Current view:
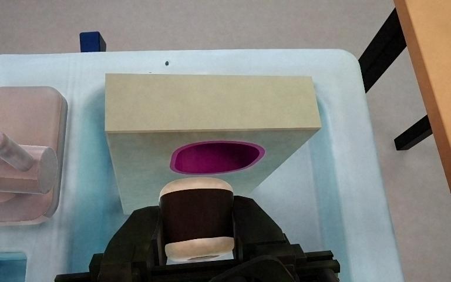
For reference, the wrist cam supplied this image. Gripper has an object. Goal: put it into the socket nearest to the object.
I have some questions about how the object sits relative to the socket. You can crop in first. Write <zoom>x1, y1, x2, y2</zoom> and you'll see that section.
<zoom>80, 62, 300, 282</zoom>
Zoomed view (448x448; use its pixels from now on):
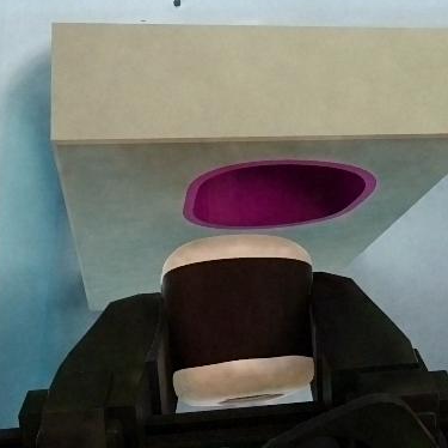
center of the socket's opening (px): (275, 198)
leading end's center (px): (230, 248)
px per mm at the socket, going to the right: 4.5
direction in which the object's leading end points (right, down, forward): [-0.11, -0.93, 0.34]
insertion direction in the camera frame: [-0.10, -0.93, 0.34]
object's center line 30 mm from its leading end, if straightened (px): (240, 382)
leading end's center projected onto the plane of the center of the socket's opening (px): (228, 214)
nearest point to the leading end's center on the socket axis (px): (279, 233)

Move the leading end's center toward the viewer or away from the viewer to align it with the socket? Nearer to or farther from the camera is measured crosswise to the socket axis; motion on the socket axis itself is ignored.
toward

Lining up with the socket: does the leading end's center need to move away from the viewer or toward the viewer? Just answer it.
toward

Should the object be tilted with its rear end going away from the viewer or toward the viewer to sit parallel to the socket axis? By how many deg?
0°
